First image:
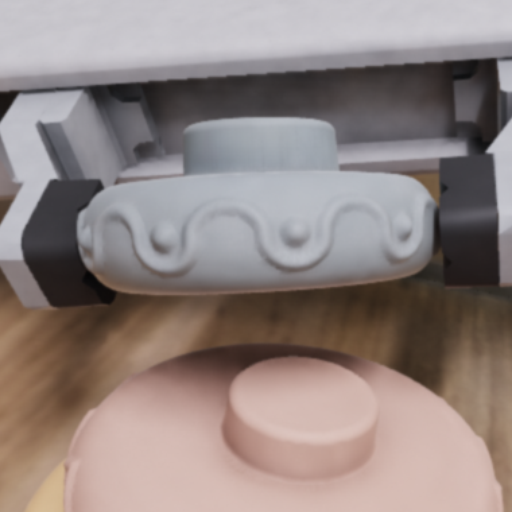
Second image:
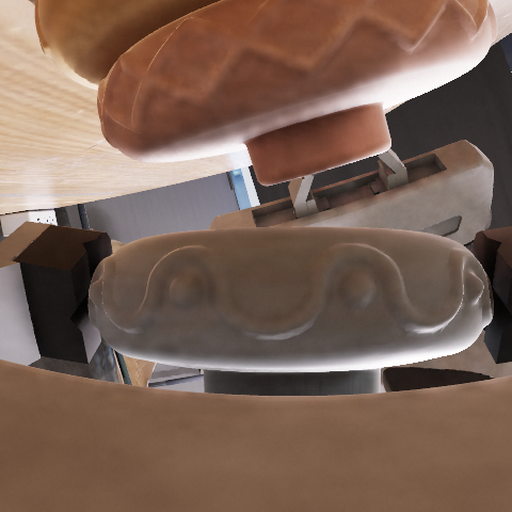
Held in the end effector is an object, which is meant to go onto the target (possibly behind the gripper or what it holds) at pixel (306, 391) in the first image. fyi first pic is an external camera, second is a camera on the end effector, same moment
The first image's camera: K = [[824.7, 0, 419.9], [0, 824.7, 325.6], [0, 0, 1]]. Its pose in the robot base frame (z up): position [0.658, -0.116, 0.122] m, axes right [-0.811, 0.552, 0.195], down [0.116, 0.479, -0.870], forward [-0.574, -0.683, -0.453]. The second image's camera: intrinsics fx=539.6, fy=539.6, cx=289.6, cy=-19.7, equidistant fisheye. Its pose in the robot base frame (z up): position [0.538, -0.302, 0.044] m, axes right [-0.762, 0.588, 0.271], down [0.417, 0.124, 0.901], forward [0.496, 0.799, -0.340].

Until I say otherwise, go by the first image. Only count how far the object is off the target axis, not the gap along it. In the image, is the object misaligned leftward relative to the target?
Yes

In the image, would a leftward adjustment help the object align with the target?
No

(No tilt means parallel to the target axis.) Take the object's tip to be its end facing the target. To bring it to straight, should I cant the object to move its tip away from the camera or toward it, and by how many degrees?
Tip away from the camera, 21°

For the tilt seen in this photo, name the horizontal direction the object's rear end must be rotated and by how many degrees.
Right, 12°

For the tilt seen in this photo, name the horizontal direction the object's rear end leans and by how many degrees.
Left, 12°

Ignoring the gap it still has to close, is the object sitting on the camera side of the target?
No
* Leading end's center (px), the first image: (270, 280)
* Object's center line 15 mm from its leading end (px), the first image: (264, 195)
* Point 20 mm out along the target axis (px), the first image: (323, 287)
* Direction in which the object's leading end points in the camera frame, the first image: [0.04, 0.99, 0.13]
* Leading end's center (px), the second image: (290, 261)
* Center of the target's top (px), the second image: (327, 169)
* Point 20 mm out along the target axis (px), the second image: (357, 269)
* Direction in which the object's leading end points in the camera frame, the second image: [-0.01, -0.77, 0.64]
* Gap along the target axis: 13.0 mm
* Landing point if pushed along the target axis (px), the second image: (268, 186)
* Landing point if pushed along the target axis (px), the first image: (262, 344)
